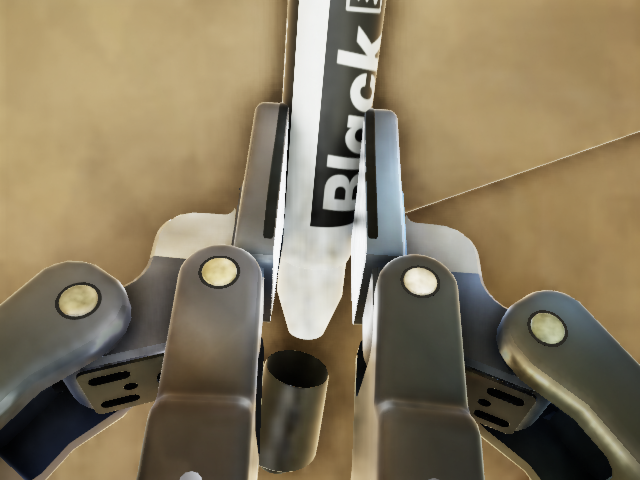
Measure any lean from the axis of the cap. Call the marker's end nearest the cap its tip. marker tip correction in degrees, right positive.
-7.4
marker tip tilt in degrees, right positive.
7.4
